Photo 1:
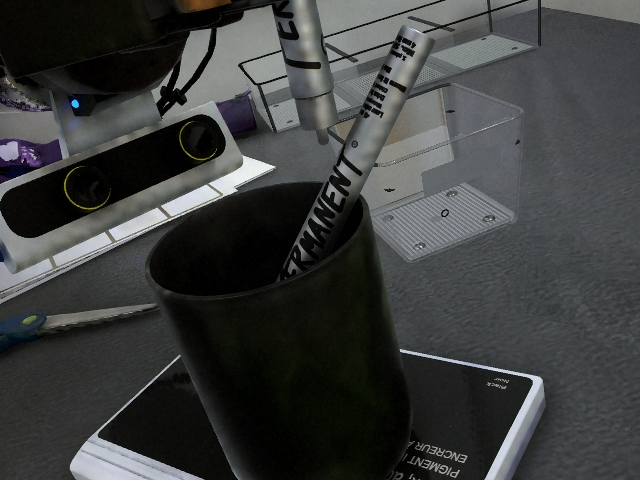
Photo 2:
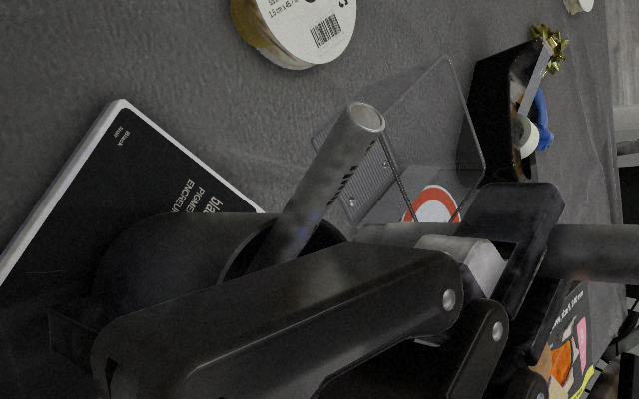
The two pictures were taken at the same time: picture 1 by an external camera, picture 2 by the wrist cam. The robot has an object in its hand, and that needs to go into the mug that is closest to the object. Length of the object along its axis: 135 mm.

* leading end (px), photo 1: (324, 145)
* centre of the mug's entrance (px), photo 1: (255, 232)
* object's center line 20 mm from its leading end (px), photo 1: (311, 86)
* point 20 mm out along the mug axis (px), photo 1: (239, 182)
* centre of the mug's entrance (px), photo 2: (297, 322)
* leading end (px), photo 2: (353, 242)
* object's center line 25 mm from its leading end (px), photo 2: (411, 244)
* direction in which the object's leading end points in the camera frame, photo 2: [-0.66, 0.03, 0.75]
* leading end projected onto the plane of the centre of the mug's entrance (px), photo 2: (300, 237)
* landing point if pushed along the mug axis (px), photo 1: (342, 215)
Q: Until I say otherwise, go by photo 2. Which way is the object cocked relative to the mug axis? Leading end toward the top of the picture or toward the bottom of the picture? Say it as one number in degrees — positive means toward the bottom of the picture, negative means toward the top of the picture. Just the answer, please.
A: 1
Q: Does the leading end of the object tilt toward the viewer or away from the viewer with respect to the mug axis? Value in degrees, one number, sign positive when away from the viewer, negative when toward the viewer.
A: 4
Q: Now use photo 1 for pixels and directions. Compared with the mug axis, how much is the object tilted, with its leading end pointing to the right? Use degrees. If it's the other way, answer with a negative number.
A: -2
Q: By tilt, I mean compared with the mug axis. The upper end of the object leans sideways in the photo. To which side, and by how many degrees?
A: Right, 2°
